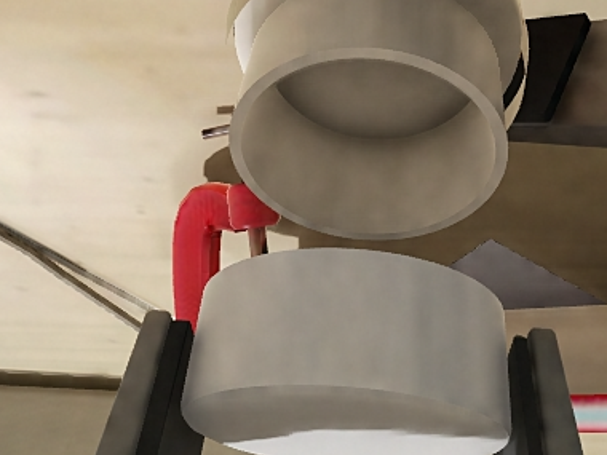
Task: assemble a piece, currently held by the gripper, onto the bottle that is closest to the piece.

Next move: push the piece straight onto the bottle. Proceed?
No. Tilt the piece's tail end 9° nearer to the camera, pivoting on its leading end. Move the piece 24.6 mm nearer to the camera. Then push it straight on.
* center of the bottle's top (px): (366, 157)
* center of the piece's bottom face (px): (352, 315)
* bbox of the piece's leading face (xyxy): [203, 248, 504, 363]
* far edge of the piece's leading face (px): (348, 362)
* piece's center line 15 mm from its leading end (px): (346, 404)
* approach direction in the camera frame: [0.07, -0.69, 0.72]
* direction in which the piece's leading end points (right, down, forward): [0.07, -0.80, 0.60]
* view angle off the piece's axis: 69°
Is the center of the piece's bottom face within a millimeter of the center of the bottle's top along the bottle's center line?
no
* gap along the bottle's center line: 15.1 mm
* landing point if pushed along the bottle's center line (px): (357, 245)
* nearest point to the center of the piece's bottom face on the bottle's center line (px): (361, 230)
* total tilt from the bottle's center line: 9°
